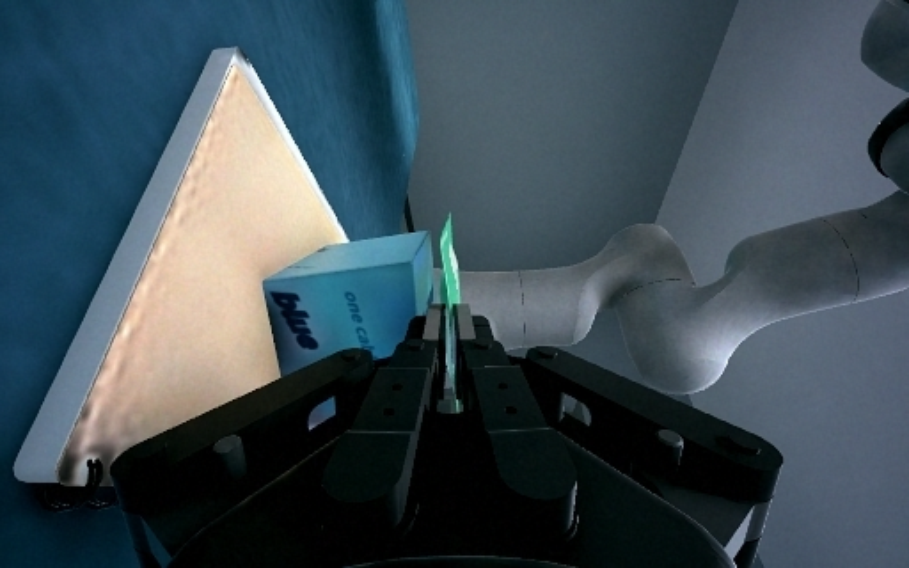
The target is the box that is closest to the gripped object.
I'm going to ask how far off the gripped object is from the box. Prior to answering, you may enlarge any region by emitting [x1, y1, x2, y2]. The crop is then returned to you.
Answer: [270, 130, 620, 480]
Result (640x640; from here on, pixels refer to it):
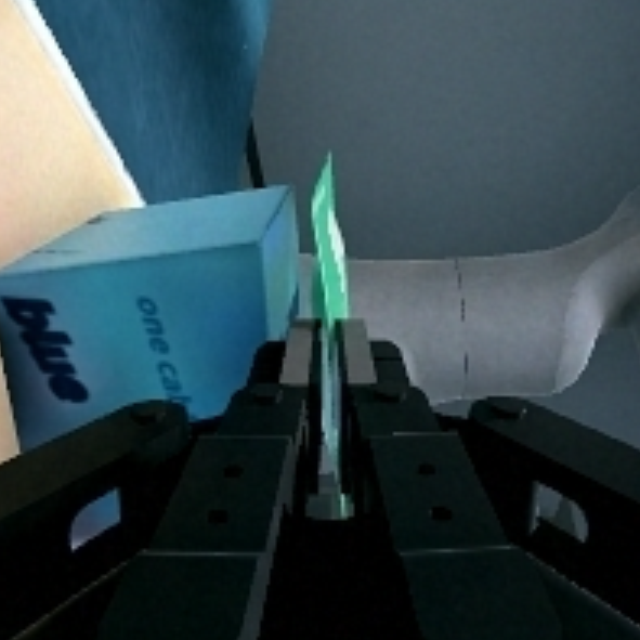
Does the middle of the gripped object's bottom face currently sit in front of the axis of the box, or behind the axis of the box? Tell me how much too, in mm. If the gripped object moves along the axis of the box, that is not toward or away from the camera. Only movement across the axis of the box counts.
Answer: Can't tell exactly from this view: probably between 19.0 mm in front and 11.0 mm behind. I'd look again from closer, or from another side.
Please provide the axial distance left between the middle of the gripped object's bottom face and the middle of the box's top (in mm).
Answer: 6.8
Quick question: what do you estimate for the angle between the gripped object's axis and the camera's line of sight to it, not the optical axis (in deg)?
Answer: 85
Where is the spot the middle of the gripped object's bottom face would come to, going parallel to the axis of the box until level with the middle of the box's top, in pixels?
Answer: (292, 334)
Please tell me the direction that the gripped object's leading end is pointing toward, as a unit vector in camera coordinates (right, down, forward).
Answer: [-1.00, 0.06, 0.05]
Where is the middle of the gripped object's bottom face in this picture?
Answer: (315, 333)
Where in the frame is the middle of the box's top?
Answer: (291, 332)
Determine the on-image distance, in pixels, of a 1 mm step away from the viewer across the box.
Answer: 0.5
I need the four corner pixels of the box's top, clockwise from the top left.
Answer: (294, 183), (312, 394), (288, 525), (259, 234)
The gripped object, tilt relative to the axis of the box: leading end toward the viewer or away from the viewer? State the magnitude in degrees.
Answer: 1 degree toward
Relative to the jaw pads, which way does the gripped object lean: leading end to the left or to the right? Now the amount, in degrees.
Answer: Hard to tell from this view: probably between 115 degrees left and 70 degrees left. A closer look or another angle would help.
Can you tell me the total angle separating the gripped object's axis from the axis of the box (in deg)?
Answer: 1
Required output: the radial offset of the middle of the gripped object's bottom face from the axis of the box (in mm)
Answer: 0.5
